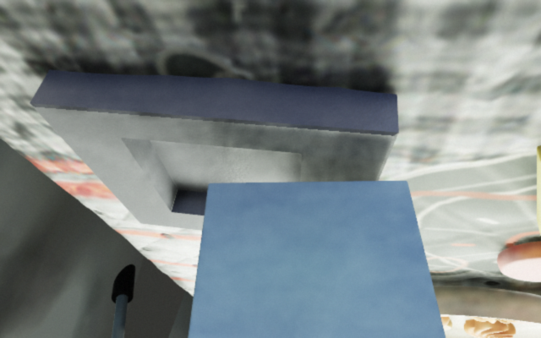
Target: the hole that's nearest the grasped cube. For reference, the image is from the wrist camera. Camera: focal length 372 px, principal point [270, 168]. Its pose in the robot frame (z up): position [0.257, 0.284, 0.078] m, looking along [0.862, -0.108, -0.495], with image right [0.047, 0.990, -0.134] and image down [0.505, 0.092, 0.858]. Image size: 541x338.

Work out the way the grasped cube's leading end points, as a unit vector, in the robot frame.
[0.10, -0.13, -0.99]
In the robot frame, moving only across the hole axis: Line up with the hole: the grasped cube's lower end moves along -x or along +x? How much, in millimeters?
+x, 1.5 mm
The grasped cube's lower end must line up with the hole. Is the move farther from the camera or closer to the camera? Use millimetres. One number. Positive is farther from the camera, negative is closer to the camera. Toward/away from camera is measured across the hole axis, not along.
5.8
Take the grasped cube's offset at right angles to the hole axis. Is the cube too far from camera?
No
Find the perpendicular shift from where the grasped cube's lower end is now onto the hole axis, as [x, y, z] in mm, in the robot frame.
[1.5, -32.9, 0.0]
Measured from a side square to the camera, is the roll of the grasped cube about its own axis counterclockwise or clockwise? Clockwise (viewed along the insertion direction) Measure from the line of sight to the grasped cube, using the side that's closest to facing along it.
Clockwise
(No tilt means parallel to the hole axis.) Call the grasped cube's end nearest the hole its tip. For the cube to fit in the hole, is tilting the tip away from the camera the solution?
No
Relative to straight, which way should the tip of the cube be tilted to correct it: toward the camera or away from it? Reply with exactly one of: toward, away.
toward
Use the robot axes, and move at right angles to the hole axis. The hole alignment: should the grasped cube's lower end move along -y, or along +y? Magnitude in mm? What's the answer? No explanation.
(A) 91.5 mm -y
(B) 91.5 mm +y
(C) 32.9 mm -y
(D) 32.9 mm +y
C
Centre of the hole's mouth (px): [223, 188]
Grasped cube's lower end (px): [303, 227]
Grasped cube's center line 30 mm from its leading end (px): [307, 312]
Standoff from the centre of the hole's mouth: 13.1 mm
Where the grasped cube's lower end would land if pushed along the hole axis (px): [306, 195]
